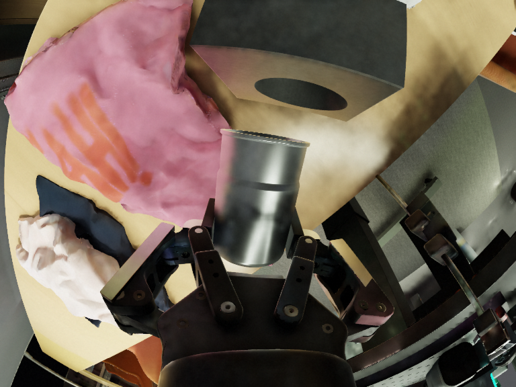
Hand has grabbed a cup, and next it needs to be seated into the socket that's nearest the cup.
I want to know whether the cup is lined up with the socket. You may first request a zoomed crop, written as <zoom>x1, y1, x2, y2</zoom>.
<zoom>120, 30, 400, 310</zoom>
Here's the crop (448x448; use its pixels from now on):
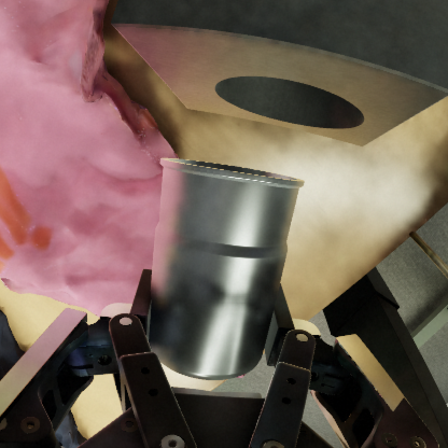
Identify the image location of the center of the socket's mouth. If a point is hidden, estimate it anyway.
(289, 105)
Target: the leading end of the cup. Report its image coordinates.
(232, 168)
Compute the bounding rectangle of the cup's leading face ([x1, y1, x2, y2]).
[160, 158, 304, 181]
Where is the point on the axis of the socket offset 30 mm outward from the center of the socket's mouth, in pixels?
(274, 175)
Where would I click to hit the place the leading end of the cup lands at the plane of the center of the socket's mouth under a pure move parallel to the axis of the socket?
(248, 95)
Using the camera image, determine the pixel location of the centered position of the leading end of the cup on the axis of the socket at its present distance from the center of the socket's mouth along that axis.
(273, 177)
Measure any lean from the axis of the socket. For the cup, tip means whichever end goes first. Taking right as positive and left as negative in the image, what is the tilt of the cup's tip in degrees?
-3°
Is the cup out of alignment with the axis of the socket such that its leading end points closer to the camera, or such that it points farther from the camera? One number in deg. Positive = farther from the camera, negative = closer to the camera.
-7
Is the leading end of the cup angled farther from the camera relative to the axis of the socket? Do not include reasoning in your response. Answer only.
No
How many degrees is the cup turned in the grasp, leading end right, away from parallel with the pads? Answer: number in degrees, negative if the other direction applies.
1
